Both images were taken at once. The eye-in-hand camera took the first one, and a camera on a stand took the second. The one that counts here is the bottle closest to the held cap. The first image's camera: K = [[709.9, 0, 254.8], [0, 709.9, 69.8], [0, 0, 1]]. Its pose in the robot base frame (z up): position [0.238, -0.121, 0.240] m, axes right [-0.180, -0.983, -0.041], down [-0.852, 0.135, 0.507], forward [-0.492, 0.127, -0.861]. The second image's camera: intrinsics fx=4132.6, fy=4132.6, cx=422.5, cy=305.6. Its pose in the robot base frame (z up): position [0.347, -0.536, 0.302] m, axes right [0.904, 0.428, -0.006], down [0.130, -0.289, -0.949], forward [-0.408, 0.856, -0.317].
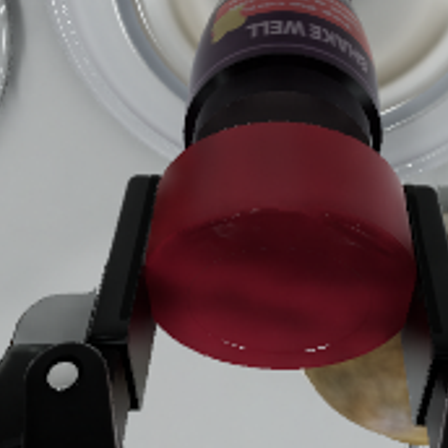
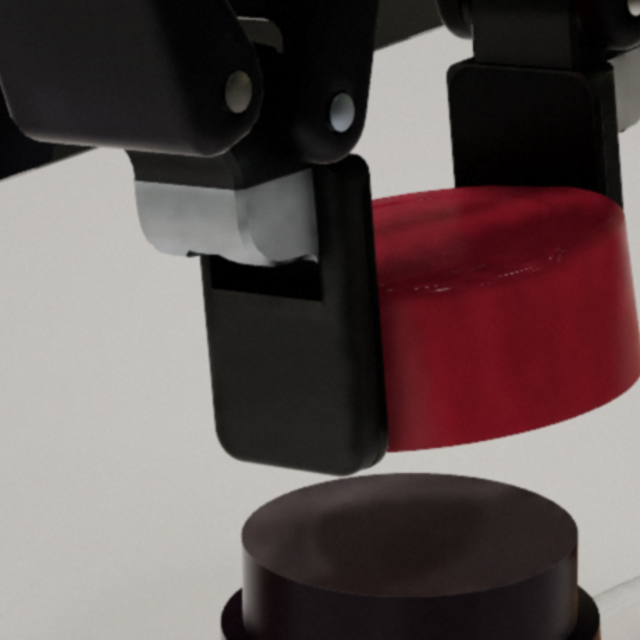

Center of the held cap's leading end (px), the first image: (279, 211)
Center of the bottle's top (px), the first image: (281, 170)
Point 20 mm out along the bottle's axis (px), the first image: (280, 232)
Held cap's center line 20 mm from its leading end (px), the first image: (279, 299)
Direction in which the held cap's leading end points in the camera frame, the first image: [0.03, -0.63, 0.78]
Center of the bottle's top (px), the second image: (409, 532)
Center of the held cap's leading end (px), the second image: (443, 393)
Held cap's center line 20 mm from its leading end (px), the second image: (421, 235)
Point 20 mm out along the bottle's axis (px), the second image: (408, 380)
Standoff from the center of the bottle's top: 19.3 mm
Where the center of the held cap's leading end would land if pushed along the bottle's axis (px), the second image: (444, 539)
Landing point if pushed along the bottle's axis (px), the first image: (280, 152)
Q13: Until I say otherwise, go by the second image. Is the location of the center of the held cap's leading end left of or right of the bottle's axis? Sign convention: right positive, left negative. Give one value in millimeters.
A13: 4.3
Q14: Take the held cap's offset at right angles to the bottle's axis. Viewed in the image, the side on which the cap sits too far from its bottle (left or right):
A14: Right
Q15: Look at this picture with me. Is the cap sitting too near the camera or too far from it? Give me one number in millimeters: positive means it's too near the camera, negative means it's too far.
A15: +2.7 mm
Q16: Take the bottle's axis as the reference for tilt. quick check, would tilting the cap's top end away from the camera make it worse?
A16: yes
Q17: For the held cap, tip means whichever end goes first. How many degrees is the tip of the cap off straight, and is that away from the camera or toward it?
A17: 5°, toward the camera
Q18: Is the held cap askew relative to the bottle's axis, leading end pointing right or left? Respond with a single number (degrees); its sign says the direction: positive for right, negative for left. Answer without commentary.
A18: 7
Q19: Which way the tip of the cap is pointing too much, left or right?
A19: It points too much to the right.
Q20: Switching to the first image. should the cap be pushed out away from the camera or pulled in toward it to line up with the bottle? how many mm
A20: pushed out away from the camera, 5.0 mm
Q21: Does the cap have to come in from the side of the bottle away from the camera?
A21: No
